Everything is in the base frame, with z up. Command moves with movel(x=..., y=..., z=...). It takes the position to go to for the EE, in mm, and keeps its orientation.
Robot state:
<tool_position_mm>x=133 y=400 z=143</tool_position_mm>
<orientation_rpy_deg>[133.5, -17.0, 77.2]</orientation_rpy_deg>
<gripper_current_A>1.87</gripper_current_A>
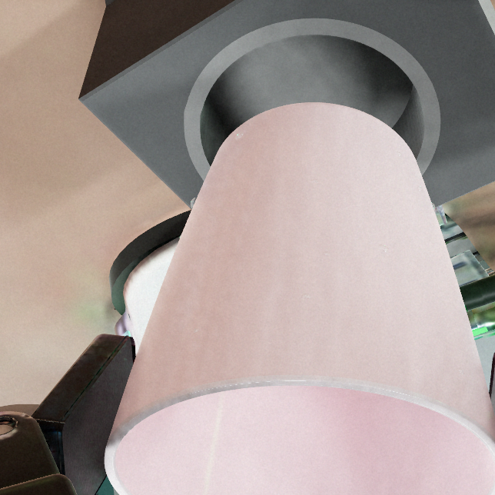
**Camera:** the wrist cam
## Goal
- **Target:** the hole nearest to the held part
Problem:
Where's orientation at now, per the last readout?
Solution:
[133.5, -17.0, 77.2]

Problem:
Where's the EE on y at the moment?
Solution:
400
